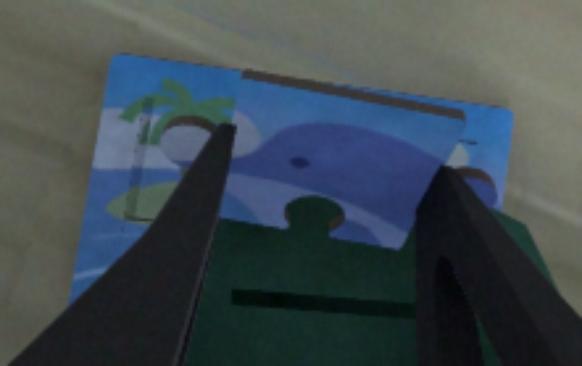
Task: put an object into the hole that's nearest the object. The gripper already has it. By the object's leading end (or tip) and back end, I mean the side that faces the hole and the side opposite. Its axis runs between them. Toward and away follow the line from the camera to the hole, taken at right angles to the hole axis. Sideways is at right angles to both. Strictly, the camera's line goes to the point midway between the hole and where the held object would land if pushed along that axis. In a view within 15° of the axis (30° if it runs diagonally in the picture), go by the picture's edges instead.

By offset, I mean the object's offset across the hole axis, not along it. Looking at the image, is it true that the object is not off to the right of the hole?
Yes
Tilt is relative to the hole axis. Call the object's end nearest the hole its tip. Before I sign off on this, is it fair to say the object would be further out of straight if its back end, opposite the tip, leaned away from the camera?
No
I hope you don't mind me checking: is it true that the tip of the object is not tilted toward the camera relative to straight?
Yes
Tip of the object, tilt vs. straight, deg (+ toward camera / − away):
-4.3°
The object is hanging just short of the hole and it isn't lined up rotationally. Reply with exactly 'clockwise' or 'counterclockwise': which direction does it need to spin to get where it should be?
counterclockwise
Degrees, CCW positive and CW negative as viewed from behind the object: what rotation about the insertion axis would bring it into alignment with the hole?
6.2°
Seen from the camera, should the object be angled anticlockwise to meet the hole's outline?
Yes
